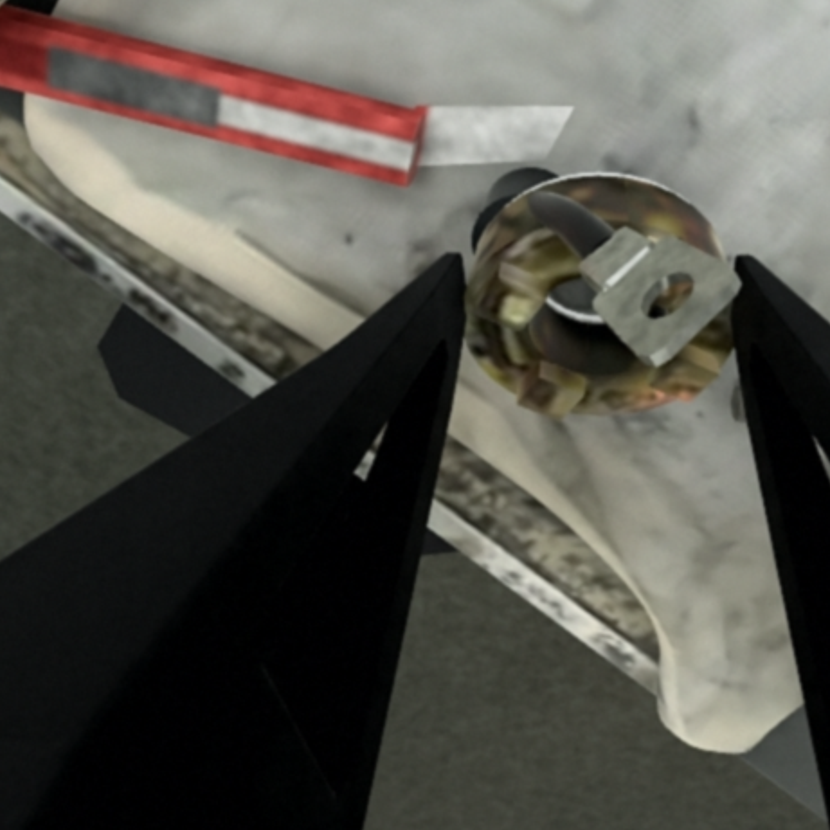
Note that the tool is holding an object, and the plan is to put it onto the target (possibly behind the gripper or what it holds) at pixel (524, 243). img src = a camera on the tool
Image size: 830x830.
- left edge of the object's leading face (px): x=479, y=259
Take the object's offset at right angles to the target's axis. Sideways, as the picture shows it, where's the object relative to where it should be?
Too far right
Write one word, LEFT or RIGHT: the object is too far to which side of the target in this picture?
RIGHT
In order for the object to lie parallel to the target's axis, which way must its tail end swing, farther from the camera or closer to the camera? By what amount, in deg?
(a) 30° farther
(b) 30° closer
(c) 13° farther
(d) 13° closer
d
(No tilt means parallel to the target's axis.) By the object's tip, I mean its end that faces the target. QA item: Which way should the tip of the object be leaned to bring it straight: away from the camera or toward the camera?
The tip should be leaned 13° away from the camera.
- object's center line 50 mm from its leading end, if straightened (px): x=601, y=483
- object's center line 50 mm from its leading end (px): x=602, y=539
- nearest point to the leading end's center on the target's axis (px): x=515, y=278
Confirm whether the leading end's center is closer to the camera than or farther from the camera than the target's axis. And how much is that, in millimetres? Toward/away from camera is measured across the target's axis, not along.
closer, 4.3 mm
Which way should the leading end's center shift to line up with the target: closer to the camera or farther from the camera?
farther
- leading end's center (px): x=599, y=270
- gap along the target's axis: 15.2 mm
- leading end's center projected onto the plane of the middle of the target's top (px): x=598, y=235
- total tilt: 13°
